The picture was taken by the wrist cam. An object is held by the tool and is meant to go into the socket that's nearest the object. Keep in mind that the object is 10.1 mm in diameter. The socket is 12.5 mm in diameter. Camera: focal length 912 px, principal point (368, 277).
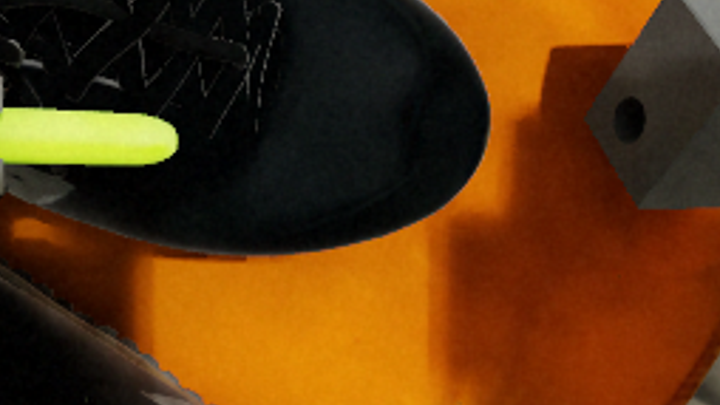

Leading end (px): (170, 141)
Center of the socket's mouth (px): (629, 120)
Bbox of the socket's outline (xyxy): [613, 96, 645, 143]
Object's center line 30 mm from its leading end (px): (21, 134)
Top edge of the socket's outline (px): (630, 96)
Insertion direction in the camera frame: [0.90, -0.04, 0.43]
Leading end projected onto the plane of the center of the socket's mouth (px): (645, 150)
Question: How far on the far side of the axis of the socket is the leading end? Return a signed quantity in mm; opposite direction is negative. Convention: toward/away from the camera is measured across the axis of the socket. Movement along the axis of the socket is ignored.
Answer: -7
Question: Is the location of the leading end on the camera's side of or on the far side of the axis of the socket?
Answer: Camera's side
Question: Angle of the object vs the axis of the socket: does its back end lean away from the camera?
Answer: No
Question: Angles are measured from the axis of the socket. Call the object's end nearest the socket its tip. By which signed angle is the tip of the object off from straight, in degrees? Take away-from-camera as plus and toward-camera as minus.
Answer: +15°
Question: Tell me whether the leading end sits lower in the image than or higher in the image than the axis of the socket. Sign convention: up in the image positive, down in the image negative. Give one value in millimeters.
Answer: -8
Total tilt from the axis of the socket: 15°
